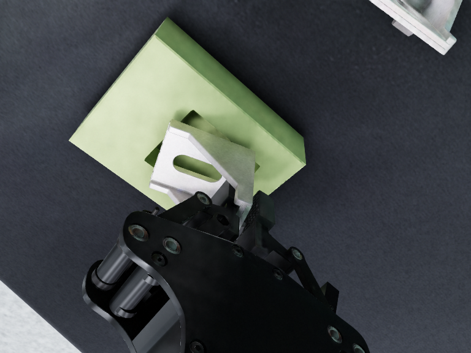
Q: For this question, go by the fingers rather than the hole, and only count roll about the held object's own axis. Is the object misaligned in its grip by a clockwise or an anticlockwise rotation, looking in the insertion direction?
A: Anticlockwise
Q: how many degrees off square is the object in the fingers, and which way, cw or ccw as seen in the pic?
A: 14° ccw
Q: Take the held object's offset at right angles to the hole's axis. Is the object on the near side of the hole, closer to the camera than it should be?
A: Yes
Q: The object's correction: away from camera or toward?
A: Away from the camera.
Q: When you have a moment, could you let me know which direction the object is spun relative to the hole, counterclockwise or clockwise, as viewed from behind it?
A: Counterclockwise
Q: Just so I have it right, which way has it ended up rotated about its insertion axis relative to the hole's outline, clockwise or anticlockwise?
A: Anticlockwise
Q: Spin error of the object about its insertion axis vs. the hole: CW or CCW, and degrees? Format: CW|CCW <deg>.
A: CCW 21
